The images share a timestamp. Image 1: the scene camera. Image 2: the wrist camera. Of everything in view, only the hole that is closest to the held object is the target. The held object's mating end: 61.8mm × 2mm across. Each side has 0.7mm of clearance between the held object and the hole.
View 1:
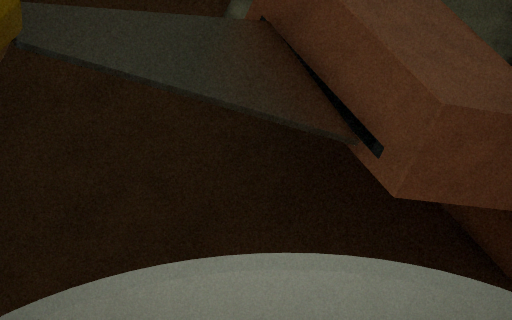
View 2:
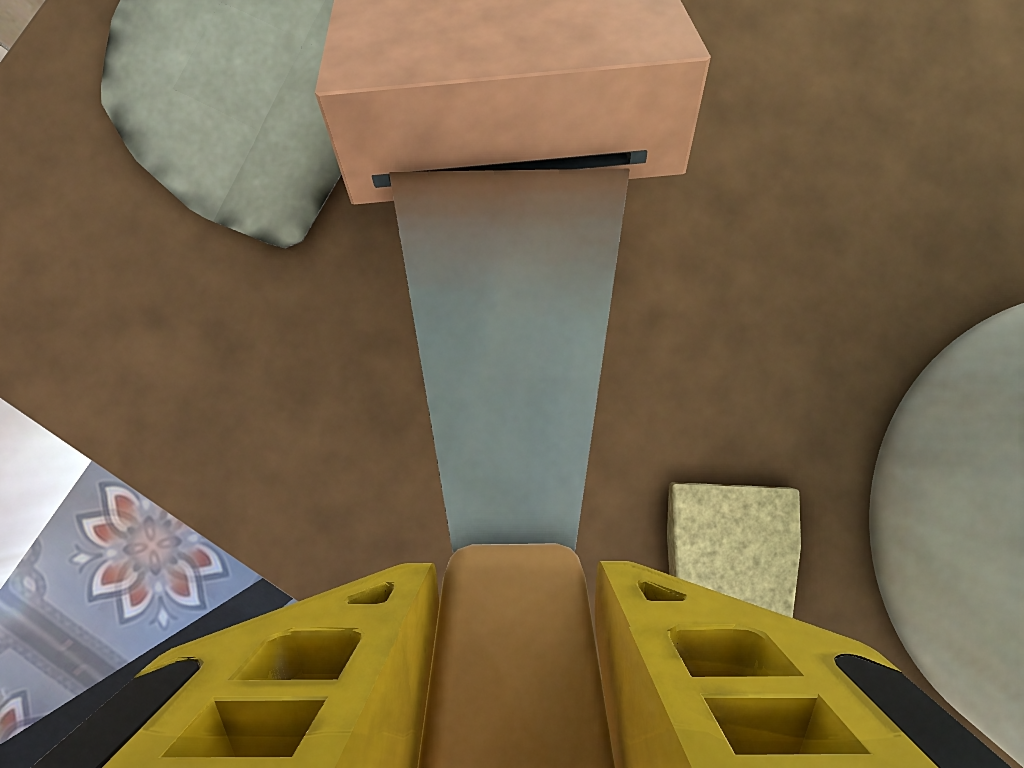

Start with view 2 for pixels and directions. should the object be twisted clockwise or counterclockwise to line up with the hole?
counterclockwise
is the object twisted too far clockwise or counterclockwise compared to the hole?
clockwise
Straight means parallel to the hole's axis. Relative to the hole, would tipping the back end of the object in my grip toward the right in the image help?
Yes
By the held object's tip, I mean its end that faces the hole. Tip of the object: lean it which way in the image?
Left
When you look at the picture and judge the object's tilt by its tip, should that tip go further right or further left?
The tip should go further left.
